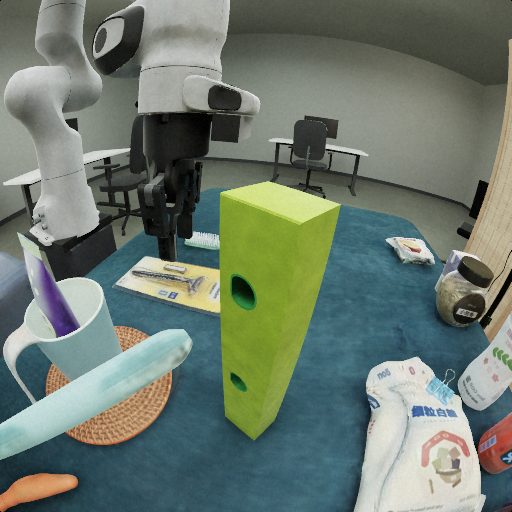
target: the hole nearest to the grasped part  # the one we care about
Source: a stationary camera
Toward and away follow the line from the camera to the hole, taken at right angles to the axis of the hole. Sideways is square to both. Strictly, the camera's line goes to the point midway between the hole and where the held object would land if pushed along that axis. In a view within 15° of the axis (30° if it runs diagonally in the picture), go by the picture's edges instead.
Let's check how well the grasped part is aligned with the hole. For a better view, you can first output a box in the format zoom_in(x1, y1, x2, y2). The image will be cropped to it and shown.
zoom_in(50, 220, 290, 460)
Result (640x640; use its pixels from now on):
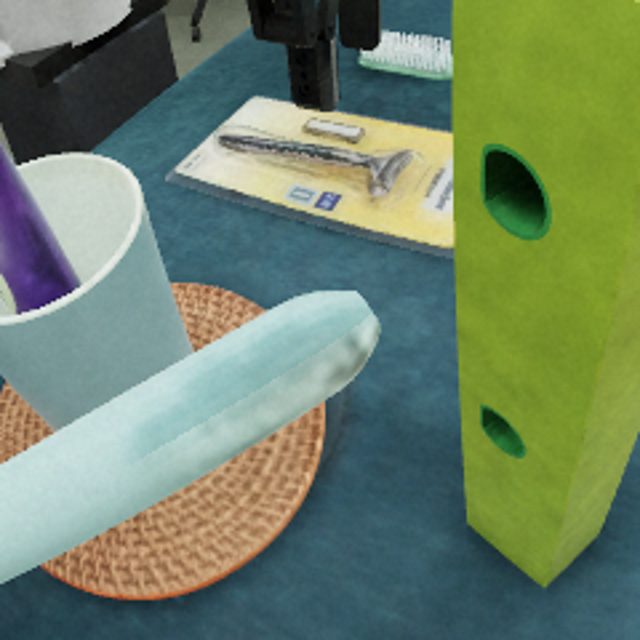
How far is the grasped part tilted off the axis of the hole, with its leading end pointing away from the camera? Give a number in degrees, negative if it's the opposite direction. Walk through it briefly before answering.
If it were straight, the grasped part would be seen about 71° from end-on
It's seen about 82° from end-on
Its back end leans 82 - 71 = 11° further from the camera, so its leading end points nearer to the camera
Final answer: -11
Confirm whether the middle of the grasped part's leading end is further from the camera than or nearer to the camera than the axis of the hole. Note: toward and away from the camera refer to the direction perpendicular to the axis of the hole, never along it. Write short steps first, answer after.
Leading end at (368, 311), hole at (510, 193)
Gap along the axis ≈ 29.7 mm
Pushed straight in, it lands at (513, 217)
Its miss has a component of 11.1 px further from the camera
Scale that way ≈ 3.42 px/mm
Offset = 11.1 / 3.42 = 3.2 mm
Final answer: Further
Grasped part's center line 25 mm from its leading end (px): (220, 401)
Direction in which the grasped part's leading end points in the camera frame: [0.74, -0.42, 0.52]
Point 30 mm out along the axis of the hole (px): (359, 286)
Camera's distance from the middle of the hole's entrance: 10.7 cm
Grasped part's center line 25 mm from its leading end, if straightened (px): (220, 402)
